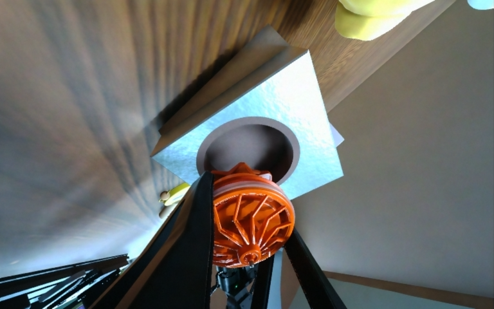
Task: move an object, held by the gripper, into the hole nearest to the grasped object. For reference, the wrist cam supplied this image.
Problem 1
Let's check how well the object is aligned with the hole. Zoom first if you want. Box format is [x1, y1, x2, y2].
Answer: [130, 29, 410, 309]
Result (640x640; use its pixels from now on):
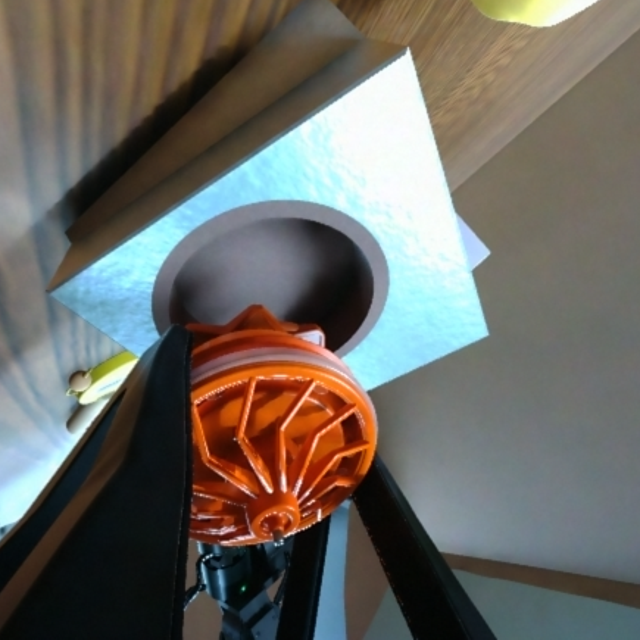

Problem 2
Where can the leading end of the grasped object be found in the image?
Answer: (247, 390)

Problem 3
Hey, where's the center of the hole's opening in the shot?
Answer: (274, 310)

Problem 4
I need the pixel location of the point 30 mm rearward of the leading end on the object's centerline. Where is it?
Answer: (268, 494)

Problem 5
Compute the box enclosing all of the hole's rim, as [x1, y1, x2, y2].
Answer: [168, 217, 373, 375]

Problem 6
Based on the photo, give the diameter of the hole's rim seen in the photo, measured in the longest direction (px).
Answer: 208 px

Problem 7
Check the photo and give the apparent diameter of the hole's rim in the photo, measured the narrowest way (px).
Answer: 154 px

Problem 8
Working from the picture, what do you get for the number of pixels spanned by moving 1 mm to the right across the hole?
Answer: 3.7

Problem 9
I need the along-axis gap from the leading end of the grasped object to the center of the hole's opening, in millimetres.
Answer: 14 mm

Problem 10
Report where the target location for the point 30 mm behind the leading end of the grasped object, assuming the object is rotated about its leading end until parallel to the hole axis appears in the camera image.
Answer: (261, 516)

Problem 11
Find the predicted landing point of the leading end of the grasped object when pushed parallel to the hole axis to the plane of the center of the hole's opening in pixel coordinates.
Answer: (242, 350)

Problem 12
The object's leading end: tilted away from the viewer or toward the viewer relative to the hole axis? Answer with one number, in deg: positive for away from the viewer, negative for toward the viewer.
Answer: 14

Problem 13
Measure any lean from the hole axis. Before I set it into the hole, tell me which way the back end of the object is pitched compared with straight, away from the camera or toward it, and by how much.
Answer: Toward the camera by 14°

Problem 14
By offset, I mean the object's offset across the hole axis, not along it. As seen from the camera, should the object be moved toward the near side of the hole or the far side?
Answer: near

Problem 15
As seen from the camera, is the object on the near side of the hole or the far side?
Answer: far

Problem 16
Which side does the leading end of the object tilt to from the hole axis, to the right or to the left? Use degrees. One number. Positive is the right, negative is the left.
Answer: -5

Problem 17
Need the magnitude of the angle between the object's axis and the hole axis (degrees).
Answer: 14 deg

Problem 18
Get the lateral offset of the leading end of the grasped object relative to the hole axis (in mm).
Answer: 18 mm
